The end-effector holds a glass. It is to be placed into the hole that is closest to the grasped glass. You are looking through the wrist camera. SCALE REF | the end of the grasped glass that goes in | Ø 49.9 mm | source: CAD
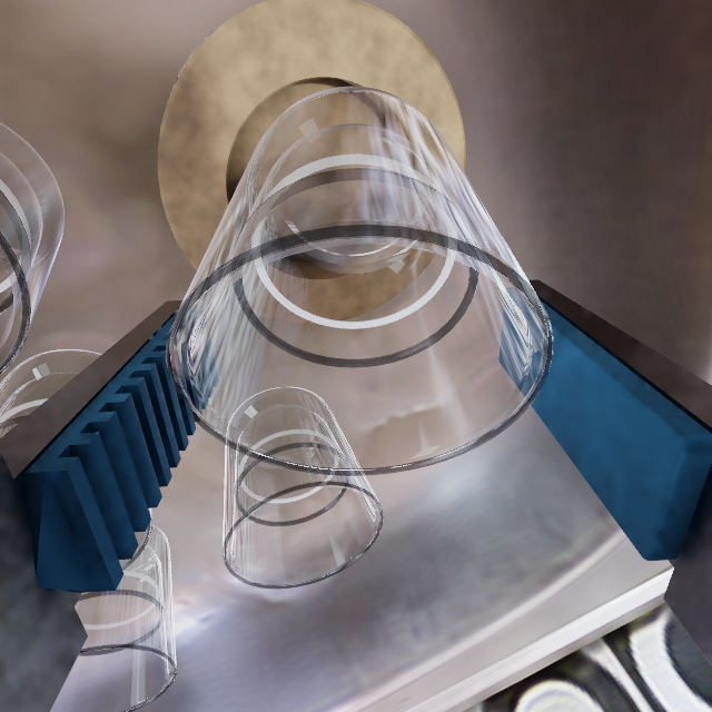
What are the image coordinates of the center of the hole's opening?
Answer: [326, 190]

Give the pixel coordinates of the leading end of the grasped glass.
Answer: [352, 191]

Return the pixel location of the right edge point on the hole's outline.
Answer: [415, 183]

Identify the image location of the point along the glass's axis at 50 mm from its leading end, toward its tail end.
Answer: [358, 340]

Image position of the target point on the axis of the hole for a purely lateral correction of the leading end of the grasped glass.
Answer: [338, 203]

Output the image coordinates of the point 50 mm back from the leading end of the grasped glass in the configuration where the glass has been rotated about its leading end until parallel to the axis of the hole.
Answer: [442, 273]

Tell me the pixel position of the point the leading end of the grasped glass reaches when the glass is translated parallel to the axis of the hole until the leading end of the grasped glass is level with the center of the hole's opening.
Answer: [338, 179]

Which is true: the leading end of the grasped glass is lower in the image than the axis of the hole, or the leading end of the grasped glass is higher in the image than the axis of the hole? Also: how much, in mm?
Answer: Higher, 3 mm

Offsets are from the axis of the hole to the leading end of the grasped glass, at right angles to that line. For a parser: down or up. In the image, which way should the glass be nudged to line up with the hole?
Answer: down

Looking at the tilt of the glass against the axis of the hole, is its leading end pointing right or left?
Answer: Right

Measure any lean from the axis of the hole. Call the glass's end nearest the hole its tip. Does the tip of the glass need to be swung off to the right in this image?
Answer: No.

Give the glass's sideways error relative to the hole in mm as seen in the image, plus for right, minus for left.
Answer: +4 mm

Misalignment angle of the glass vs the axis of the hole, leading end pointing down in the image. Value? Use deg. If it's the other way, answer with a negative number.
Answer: -14

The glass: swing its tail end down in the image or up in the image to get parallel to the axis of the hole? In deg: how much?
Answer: Up, 14°

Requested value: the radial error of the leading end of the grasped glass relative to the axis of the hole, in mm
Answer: 4 mm
